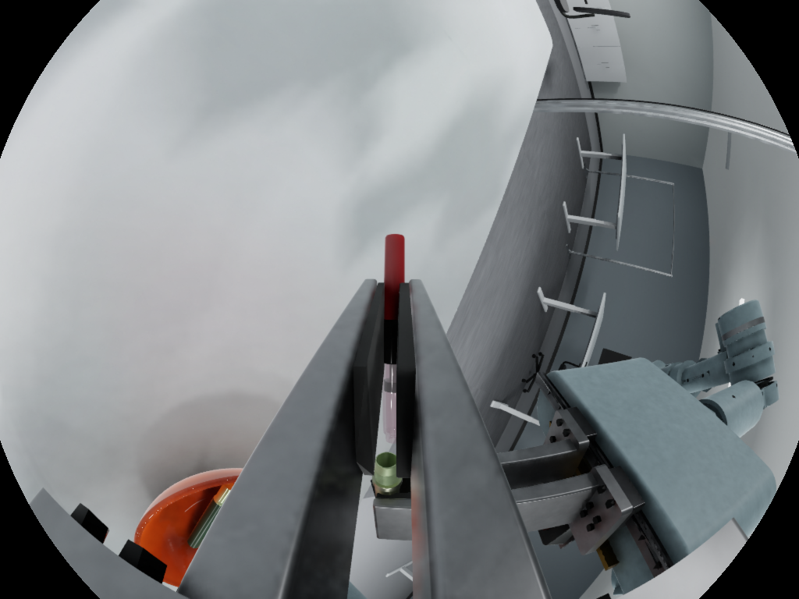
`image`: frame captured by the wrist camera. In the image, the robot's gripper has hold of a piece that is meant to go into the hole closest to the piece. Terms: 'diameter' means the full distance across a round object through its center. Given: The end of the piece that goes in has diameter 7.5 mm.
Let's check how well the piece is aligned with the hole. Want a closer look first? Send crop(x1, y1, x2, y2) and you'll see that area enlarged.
crop(320, 360, 470, 510)
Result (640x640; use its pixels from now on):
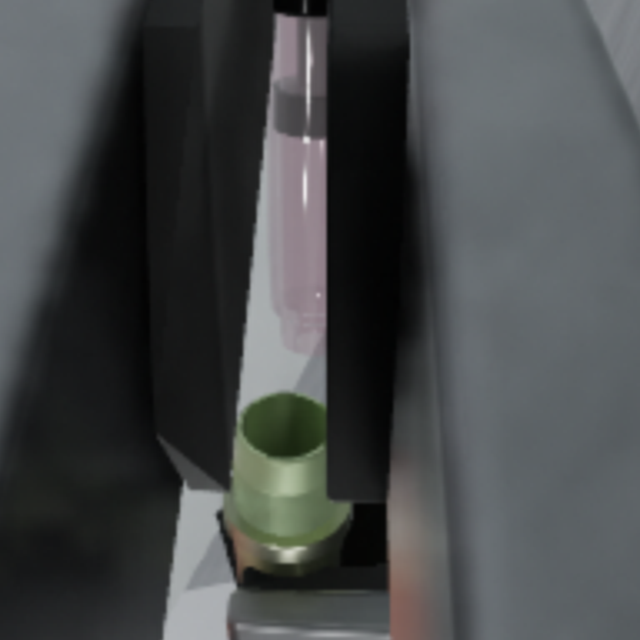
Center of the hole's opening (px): [285, 425]
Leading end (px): [313, 339]
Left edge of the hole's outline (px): [240, 424]
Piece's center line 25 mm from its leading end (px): [314, 61]
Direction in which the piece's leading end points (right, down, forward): [-0.01, 1.00, 0.03]
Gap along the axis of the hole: 3.5 mm
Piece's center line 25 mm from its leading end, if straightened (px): [314, 101]
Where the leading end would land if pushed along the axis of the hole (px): [313, 367]

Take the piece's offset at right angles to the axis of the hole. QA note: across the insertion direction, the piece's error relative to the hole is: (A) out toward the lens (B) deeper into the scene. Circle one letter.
B

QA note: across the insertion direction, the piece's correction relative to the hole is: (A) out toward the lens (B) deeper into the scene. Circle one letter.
A

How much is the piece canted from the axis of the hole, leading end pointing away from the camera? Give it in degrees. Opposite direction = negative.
-16

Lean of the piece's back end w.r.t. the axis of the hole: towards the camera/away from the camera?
Away

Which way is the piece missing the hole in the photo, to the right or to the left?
It's missing it to the right.
